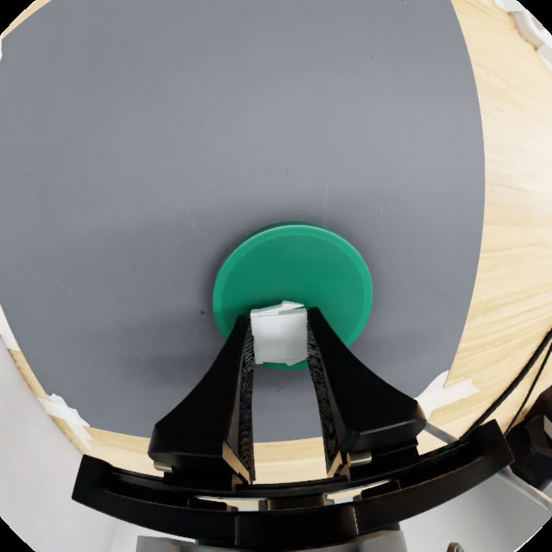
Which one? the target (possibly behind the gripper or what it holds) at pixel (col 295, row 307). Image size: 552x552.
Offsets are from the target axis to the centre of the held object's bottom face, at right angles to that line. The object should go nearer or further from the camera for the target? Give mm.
Nearer, 6 mm.

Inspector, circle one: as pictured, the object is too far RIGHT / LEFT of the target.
Left

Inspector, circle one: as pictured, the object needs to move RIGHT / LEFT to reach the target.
Right

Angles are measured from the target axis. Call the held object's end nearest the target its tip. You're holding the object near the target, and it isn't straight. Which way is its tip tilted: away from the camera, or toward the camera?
away

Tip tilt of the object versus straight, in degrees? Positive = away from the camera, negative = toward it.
+14°
